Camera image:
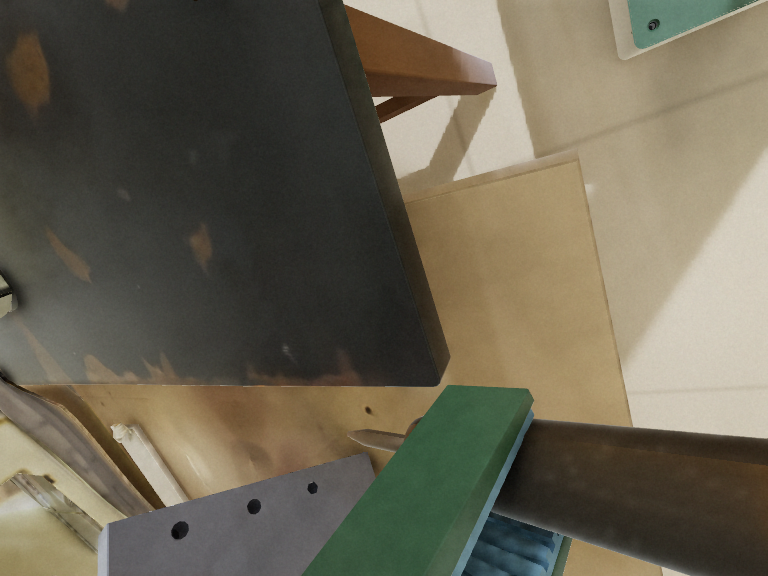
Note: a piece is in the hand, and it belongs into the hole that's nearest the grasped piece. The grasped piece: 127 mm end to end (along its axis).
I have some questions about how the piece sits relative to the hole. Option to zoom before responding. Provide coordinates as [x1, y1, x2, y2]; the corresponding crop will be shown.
[210, 350, 420, 560]
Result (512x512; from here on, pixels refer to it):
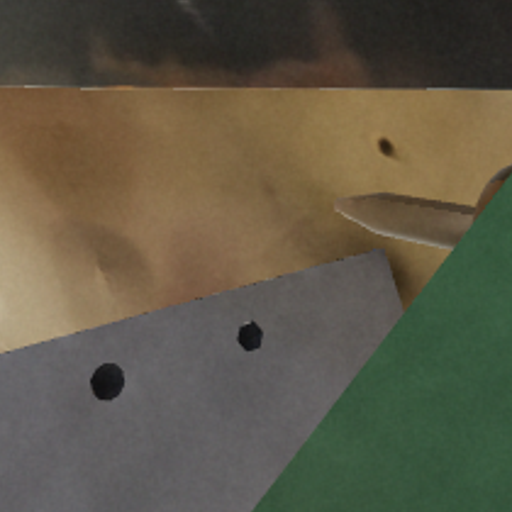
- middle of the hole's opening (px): (107,381)
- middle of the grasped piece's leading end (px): (338,204)
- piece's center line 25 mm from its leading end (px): (444,224)
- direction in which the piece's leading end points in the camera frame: [-0.64, 0.18, 0.75]
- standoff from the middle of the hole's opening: 9.3 cm
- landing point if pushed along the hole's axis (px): (111,359)
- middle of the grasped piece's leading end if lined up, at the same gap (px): (338,232)
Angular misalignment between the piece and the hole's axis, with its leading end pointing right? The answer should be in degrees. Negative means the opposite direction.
-8
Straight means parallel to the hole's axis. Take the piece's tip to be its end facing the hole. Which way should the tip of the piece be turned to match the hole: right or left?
Right
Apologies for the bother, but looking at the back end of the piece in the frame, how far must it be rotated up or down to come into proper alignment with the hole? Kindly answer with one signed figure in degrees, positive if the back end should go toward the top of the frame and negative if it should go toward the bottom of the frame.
+24°
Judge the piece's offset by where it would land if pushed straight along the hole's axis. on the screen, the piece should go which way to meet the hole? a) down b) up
a
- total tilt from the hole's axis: 25 deg
